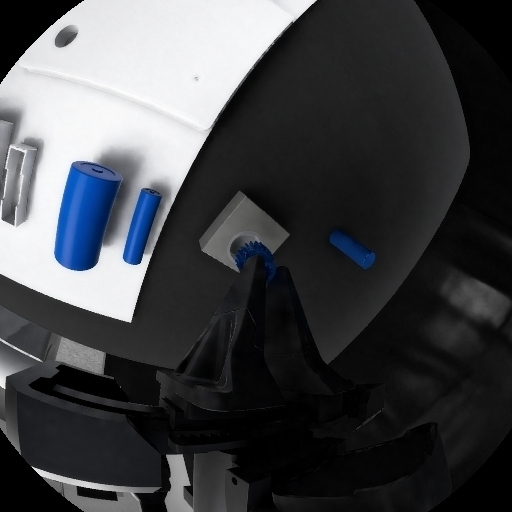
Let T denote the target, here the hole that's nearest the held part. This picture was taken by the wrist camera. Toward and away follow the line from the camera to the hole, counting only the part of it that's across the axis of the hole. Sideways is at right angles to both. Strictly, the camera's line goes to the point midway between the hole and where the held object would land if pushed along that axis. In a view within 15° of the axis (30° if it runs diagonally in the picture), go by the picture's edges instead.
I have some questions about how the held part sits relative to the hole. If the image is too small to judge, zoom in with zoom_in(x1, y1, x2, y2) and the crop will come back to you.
zoom_in(190, 190, 290, 290)
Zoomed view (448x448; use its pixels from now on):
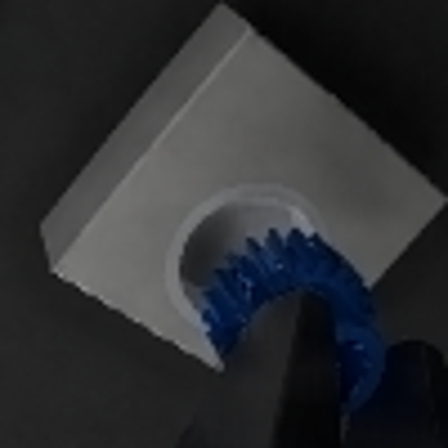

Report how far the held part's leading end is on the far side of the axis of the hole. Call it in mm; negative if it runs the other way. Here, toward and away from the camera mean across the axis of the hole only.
-5.2

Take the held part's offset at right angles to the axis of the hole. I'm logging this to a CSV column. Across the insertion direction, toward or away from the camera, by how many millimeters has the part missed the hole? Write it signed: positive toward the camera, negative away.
5.2

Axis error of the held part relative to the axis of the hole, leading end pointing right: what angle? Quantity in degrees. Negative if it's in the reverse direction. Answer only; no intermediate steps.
-2.1

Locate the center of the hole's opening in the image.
x=249, y=262

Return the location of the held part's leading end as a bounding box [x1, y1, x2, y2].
[200, 227, 345, 364]

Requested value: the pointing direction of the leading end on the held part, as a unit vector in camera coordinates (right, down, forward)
[-0.37, -0.46, 0.81]

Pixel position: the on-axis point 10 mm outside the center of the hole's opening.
x=268, y=292

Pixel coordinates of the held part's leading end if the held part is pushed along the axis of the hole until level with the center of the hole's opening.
x=235, y=238
